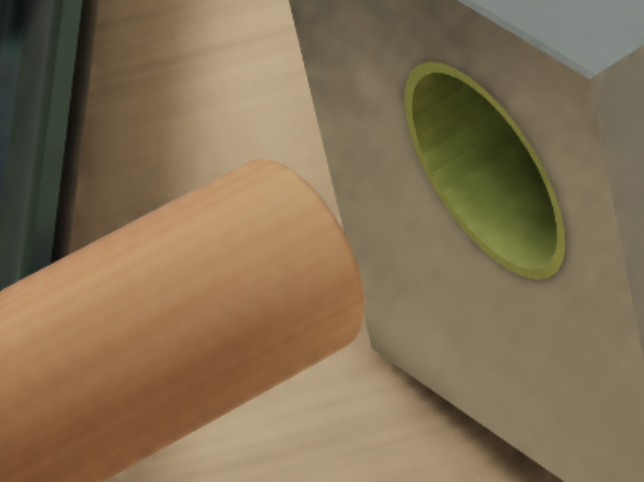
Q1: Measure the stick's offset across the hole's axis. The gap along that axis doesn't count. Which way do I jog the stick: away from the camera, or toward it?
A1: toward

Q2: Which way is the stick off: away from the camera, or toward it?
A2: away

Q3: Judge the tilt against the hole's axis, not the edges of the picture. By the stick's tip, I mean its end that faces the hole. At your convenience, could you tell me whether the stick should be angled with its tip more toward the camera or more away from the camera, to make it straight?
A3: Toward

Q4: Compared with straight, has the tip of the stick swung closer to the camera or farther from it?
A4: farther

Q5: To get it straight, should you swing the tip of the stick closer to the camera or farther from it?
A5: closer

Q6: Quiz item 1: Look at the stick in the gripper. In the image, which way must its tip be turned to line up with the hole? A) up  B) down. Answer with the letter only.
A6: A

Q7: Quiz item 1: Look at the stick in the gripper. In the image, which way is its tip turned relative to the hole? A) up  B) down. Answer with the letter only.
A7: B

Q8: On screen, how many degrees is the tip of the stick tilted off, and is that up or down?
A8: 3.7°, down

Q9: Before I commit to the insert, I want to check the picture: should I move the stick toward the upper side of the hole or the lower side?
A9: Move it toward the lower side in the picture.

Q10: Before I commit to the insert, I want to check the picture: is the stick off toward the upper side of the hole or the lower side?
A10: It's off toward the upper side in the picture.
